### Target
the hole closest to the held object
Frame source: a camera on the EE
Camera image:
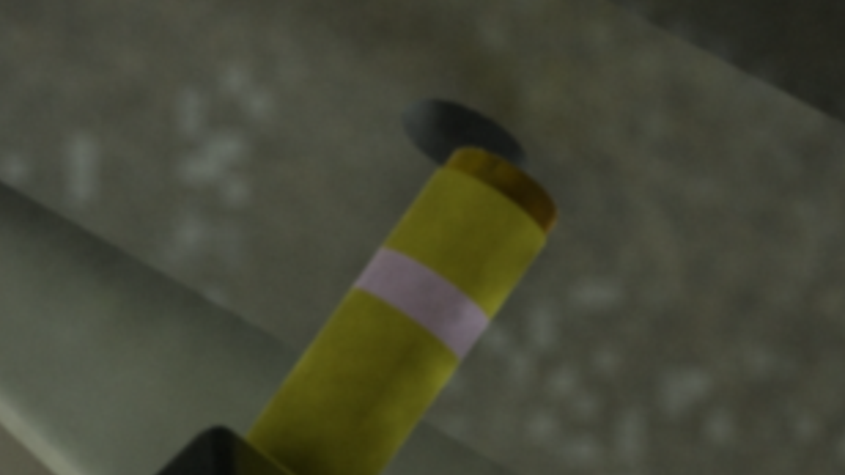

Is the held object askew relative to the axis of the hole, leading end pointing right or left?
Right
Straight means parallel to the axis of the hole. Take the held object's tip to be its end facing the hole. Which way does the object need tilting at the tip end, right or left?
Left
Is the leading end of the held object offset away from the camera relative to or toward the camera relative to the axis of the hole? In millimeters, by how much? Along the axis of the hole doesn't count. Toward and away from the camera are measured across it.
Toward, 7 mm
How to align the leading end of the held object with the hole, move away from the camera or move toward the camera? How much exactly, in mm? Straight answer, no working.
Away, 7 mm
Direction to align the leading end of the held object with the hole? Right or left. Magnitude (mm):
Left, 4 mm
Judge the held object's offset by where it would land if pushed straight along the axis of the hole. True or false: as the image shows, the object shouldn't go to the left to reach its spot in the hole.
False
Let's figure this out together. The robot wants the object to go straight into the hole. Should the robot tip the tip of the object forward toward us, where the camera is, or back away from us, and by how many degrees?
Back away from us, 11 degrees.
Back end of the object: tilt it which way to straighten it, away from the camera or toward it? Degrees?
Toward the camera, 11°
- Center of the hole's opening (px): (463, 142)
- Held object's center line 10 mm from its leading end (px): (416, 309)
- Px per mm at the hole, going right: 14.6
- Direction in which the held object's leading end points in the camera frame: [0.59, -0.81, 0.05]
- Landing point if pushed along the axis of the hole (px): (539, 124)
